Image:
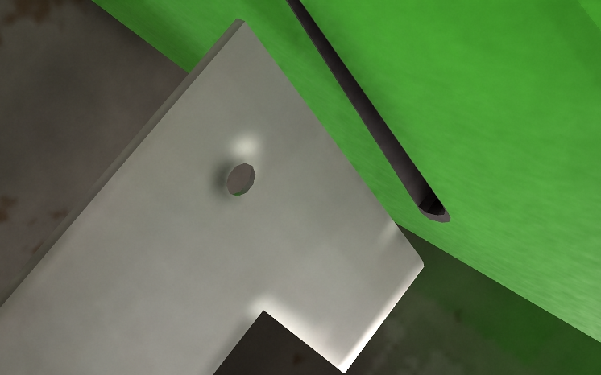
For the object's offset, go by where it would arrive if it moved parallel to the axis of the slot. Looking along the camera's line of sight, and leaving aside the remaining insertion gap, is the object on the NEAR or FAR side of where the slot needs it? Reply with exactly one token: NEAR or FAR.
NEAR
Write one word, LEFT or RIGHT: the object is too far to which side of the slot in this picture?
RIGHT
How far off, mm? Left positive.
-1.8 mm
